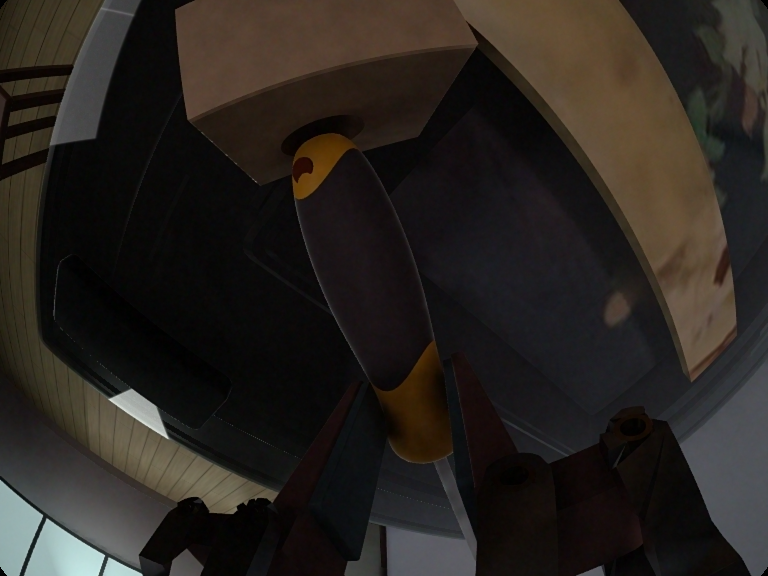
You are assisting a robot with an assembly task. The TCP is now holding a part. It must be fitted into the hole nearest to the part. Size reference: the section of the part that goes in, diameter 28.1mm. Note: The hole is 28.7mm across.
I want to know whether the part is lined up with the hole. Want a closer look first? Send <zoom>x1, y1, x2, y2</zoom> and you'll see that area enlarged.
<zoom>80, 0, 510, 430</zoom>
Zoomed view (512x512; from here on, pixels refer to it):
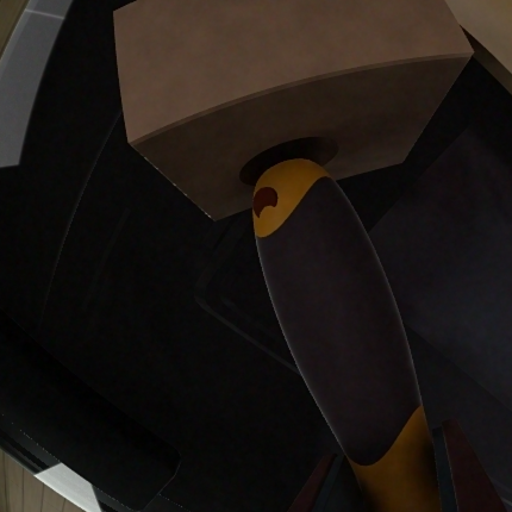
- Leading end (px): [283, 167]
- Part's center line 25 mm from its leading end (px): [314, 251]
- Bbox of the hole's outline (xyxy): [239, 136, 339, 185]
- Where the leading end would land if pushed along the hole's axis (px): [281, 163]
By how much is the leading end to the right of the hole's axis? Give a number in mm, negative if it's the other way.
-2.0
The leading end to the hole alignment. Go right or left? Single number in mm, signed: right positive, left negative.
2.0
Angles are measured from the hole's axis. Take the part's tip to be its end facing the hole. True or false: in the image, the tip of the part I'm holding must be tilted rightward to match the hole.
True
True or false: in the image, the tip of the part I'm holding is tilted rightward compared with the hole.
False
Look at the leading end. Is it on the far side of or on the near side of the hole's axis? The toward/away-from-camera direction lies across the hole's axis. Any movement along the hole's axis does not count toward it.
Near side
